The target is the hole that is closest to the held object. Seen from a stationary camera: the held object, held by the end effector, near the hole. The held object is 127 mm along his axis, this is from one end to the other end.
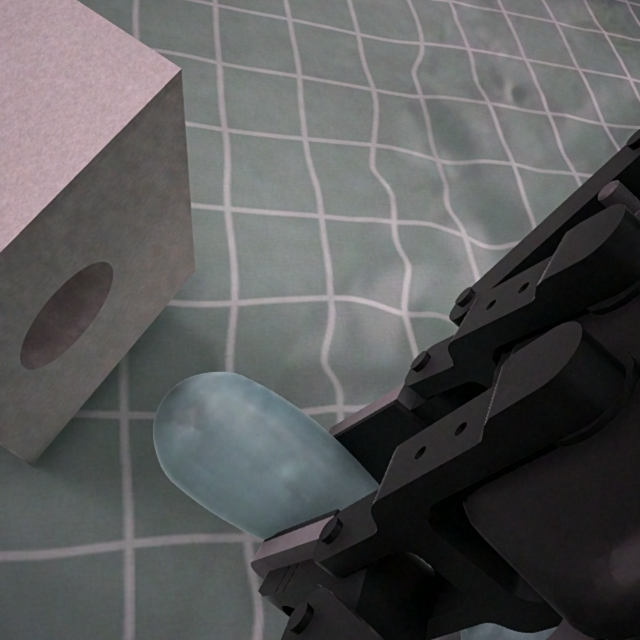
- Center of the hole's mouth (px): [69, 315]
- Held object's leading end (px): [164, 398]
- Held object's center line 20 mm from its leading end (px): [233, 444]
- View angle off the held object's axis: 81 degrees
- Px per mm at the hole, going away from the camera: 1.5
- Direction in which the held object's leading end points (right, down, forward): [-0.84, -0.54, 0.04]
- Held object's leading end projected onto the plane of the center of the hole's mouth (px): [61, 326]
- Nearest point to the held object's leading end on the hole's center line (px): [171, 387]
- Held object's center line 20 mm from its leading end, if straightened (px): [231, 446]
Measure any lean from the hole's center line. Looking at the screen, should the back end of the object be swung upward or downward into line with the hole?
downward
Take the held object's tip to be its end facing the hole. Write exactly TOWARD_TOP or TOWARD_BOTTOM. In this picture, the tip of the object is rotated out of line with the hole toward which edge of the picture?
TOWARD_BOTTOM
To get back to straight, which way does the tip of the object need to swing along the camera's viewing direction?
Away from the camera
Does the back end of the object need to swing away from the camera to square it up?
No
